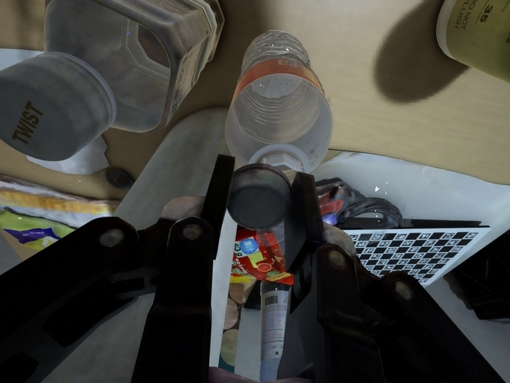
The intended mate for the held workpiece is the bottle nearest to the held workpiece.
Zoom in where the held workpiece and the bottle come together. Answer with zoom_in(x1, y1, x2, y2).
zoom_in(190, 100, 350, 260)
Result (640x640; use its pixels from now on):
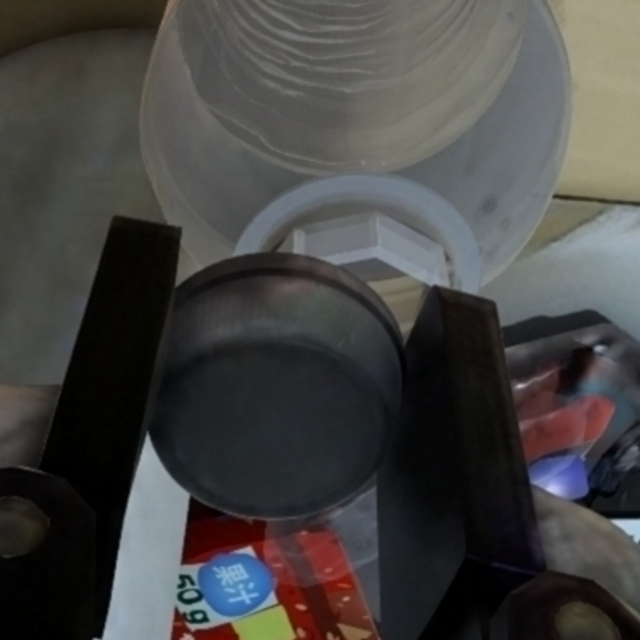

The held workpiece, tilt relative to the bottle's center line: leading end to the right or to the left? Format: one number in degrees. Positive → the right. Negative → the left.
-1

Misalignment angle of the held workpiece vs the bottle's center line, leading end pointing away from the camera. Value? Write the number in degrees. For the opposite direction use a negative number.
+5

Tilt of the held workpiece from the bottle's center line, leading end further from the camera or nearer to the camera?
further
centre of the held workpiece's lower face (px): (273, 367)
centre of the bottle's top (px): (355, 333)
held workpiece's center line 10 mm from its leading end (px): (271, 425)
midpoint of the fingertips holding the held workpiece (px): (283, 323)
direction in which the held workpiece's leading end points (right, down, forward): [0.03, -0.60, 0.80]
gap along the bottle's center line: 6.5 mm
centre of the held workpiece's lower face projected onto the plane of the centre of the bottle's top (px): (275, 331)
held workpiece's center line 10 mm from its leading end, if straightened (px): (270, 431)
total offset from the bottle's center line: 9.4 mm
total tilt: 5°
